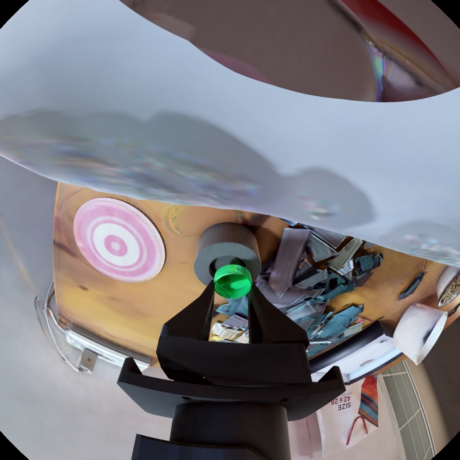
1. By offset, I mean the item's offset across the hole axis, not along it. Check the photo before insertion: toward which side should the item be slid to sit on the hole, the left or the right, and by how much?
The left, 4 mm
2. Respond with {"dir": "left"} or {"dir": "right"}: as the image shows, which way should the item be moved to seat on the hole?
{"dir": "left"}
